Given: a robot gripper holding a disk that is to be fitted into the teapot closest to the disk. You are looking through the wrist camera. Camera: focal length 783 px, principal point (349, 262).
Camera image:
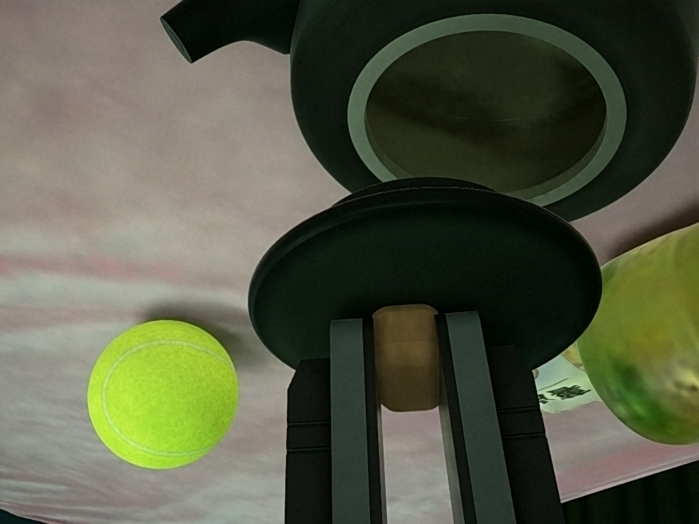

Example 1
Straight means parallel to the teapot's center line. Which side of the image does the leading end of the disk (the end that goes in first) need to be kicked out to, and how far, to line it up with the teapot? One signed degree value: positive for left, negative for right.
-8°
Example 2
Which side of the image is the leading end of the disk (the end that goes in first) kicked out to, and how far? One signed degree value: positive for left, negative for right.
8°
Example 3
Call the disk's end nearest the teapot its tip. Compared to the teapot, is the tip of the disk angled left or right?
Left.
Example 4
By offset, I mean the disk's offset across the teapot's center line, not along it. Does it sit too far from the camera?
No.
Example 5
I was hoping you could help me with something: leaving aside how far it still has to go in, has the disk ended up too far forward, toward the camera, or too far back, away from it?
forward
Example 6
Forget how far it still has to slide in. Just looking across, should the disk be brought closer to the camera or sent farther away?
farther away
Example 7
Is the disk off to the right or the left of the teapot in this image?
The left
